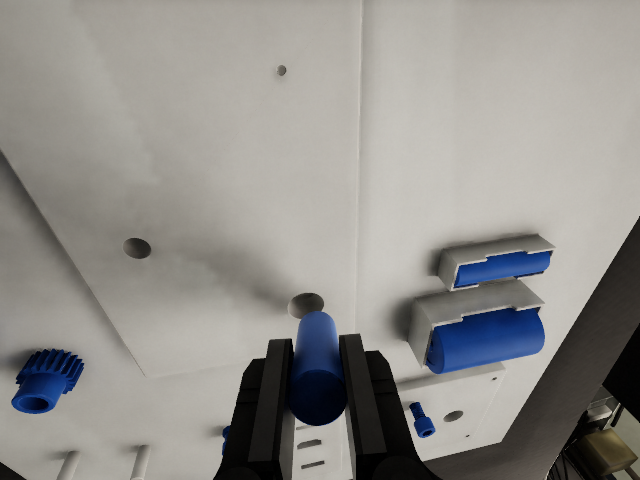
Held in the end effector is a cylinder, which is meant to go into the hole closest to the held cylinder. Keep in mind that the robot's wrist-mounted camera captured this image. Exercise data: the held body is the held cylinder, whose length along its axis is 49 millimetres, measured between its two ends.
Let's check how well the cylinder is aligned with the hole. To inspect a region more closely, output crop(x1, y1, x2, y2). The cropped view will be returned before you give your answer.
crop(240, 220, 500, 480)
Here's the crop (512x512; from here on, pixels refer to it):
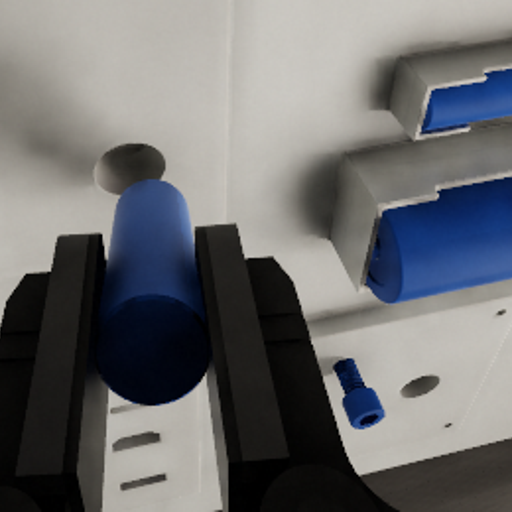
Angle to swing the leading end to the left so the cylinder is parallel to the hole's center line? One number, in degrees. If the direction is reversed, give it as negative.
5
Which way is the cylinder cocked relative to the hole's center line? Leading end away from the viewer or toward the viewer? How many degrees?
Away, 29 degrees
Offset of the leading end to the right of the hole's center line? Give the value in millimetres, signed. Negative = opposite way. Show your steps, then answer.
Leading end at [151, 214], hole at [130, 170]
Gap along the axis ≈ 14.0 mm
Pushed straight in, it lands at [141, 168]
Its miss has a component of 11.5 px to the right
Scale that way ≈ 4.26 px/mm
Offset = 11.5 / 4.26 = 2.7 mm
So: 2.7
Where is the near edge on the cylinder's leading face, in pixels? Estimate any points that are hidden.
[146, 178]
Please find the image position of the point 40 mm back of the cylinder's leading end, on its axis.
[152, 315]
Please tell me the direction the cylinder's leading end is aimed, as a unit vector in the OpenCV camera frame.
[-0.01, -0.09, 1.00]
